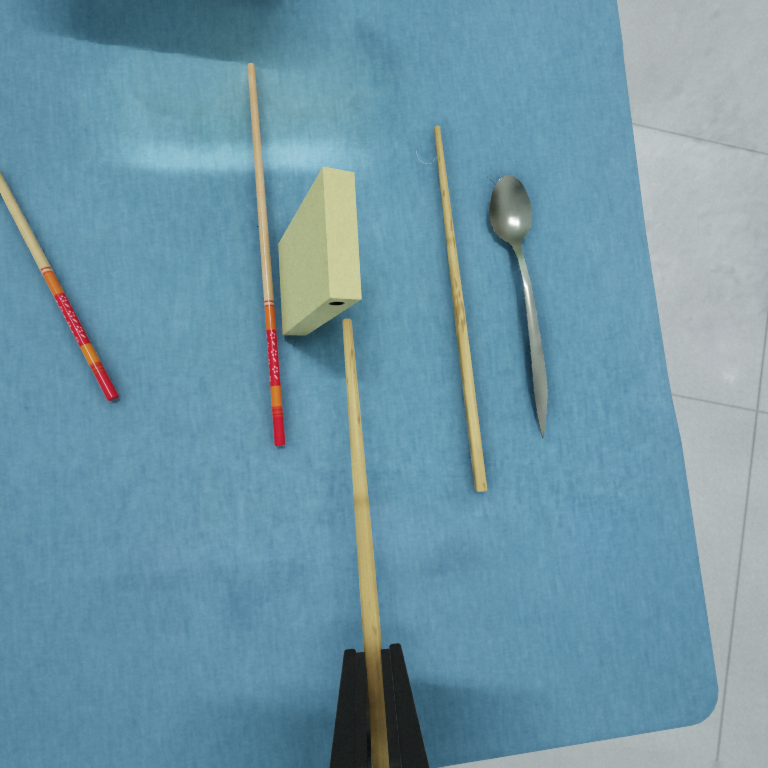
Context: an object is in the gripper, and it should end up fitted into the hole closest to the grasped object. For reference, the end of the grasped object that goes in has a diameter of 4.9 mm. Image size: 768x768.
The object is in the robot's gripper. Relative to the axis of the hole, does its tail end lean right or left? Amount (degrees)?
1.1° right
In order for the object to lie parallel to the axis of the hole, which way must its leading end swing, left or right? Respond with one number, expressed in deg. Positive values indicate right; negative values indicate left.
1.1
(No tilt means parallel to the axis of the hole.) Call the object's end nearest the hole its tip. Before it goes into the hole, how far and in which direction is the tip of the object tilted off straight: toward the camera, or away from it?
10.5° away from the camera
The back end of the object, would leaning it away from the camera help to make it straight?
Yes
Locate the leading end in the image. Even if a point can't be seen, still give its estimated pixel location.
(346, 319)
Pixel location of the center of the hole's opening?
(336, 303)
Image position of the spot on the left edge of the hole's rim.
(329, 303)
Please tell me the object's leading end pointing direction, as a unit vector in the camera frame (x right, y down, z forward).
[-0.09, -0.97, 0.23]
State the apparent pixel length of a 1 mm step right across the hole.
2.3
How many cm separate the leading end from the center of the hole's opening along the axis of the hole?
0.7 cm
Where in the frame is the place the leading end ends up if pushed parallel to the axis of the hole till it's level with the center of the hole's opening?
(346, 303)
